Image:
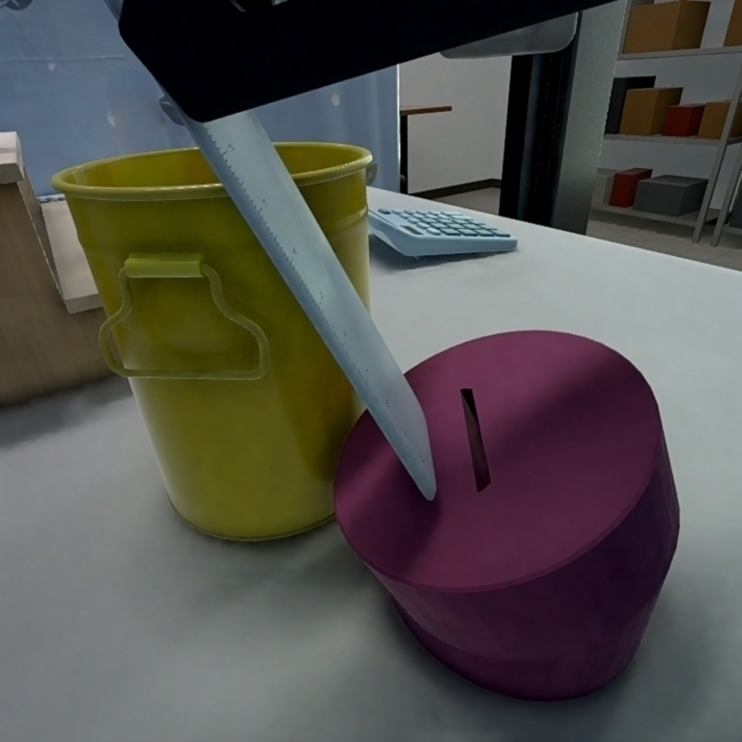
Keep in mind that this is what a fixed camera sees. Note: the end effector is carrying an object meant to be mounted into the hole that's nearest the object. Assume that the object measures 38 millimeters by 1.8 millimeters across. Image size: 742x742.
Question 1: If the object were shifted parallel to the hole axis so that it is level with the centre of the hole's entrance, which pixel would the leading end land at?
[431, 459]
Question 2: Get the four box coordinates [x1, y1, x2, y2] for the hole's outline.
[460, 385, 492, 492]
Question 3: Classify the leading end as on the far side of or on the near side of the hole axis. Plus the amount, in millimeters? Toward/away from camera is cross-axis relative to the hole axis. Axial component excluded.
Near side, 1.2 mm
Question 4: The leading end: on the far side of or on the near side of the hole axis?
Near side
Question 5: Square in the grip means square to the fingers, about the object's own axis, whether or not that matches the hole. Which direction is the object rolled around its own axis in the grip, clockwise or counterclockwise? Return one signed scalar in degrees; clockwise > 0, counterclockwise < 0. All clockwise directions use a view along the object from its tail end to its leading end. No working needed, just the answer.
+1
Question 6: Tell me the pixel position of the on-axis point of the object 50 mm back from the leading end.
[343, 312]
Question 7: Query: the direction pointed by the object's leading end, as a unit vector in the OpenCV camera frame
[0.45, 0.74, 0.50]
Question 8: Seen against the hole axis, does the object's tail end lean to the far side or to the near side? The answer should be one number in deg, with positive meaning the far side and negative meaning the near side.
+1
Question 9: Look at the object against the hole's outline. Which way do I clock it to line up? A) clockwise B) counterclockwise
A
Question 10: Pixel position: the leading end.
[430, 457]
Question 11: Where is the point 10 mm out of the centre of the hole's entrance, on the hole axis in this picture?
[461, 407]
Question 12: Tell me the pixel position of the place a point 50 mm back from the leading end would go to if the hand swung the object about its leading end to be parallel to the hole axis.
[343, 315]
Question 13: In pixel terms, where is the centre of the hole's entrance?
[474, 432]
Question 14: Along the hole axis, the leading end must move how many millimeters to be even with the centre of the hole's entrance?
0.7 mm
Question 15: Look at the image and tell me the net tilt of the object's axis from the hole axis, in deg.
1°
